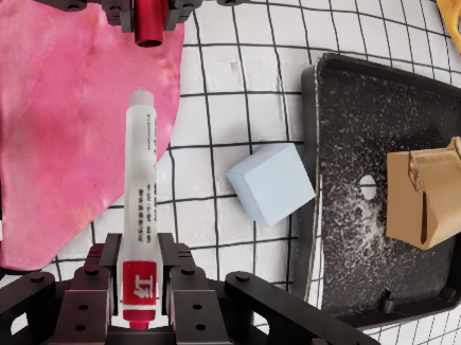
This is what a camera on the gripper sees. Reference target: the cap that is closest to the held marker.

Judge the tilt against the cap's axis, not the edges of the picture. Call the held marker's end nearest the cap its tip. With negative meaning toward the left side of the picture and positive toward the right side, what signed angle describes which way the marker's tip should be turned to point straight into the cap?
-3.1°
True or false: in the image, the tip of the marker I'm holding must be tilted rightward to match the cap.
False
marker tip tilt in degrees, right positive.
3.1
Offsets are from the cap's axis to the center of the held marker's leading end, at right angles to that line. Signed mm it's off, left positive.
6.1 mm
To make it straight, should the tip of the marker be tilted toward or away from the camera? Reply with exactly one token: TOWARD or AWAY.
TOWARD
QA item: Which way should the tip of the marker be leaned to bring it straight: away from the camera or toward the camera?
The tip should be leaned 26.3° toward the camera.
